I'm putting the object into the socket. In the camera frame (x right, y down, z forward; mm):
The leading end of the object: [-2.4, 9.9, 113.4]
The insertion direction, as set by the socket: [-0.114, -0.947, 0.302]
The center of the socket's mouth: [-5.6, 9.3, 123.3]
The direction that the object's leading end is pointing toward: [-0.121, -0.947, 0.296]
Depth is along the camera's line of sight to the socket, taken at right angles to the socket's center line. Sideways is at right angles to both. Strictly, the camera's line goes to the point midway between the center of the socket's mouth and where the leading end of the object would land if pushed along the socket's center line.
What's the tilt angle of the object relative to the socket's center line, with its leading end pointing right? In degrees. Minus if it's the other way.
0

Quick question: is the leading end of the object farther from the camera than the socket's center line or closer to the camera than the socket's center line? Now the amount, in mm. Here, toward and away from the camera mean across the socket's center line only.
closer, 9.3 mm

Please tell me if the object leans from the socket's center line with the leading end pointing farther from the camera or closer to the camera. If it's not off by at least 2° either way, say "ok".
ok

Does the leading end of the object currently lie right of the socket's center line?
yes
